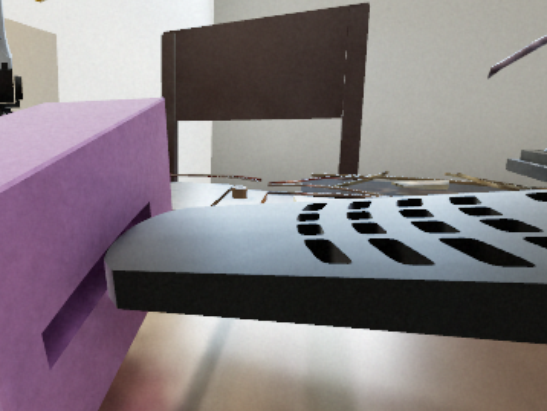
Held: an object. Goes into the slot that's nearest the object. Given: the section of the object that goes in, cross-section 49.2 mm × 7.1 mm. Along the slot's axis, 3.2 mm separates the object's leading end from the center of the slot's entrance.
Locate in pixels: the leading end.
[133, 242]
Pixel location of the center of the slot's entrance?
[112, 262]
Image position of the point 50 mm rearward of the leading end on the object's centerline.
[403, 240]
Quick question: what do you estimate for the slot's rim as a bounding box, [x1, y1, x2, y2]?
[41, 203, 152, 360]
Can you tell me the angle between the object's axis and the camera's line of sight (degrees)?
65°
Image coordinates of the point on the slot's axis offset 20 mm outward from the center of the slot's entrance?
[203, 276]
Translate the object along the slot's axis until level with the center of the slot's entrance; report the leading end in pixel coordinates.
[121, 240]
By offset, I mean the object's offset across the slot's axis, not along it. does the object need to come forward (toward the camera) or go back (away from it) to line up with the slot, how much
forward, 3.2 mm
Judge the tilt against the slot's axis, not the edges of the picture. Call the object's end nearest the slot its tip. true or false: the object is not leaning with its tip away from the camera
false
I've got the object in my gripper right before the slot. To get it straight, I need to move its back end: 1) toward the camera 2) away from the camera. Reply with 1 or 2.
2
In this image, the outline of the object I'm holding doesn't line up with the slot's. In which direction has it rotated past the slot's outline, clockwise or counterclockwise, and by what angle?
Clockwise, 13°.
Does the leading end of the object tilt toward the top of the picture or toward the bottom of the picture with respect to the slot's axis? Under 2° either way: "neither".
Down
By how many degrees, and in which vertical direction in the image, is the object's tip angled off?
7° down
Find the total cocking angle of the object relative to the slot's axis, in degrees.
8°
